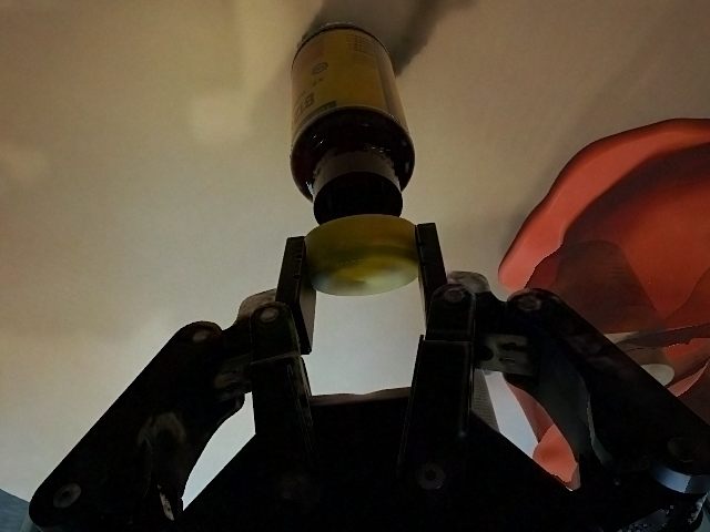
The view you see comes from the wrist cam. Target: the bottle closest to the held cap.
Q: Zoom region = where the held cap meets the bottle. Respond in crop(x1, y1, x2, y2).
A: crop(230, 130, 450, 350)
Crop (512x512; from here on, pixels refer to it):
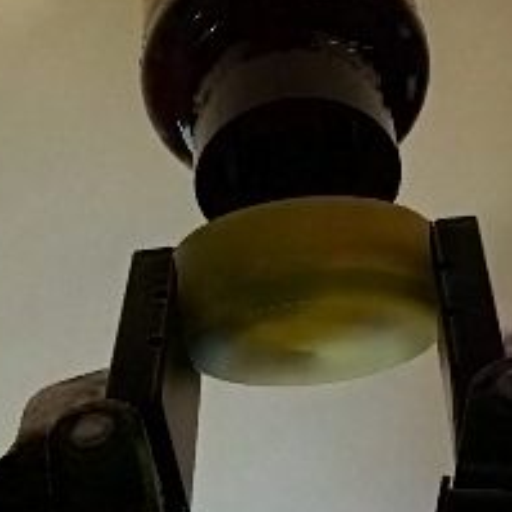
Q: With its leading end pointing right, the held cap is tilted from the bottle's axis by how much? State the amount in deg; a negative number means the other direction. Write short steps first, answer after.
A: Leading end at (304, 256)
10 mm back along its center line: (310, 318)
If it were straight, that would be at (309, 304)
The difference has a component of 0.1 px right
At about 6.85 px/mm, that's 0.1 / 6.85 = 0.0 mm
Its back end leans asin(0.0 / 10) = 0° that way
So: 0
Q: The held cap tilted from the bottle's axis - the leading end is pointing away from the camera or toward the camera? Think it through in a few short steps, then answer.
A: If it were straight, the held cap would be seen about 44° from end-on
It's seen about 66° from end-on
Its back end leans 66 - 44 = 22° away from the camera, so its leading end points toward the camera
So: toward
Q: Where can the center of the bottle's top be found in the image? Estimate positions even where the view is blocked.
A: (298, 182)
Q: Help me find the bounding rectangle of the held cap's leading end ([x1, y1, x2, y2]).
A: [171, 195, 436, 306]
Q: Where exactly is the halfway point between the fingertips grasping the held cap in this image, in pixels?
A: (309, 284)
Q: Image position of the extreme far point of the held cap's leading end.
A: (309, 304)
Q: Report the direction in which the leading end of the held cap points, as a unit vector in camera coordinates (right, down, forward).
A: [-0.10, -0.93, 0.36]
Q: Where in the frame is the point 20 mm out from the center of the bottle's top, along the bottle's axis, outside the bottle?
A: (308, 271)
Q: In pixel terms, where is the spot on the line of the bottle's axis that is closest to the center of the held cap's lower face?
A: (305, 247)
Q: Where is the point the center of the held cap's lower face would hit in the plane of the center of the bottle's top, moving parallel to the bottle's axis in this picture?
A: (297, 191)
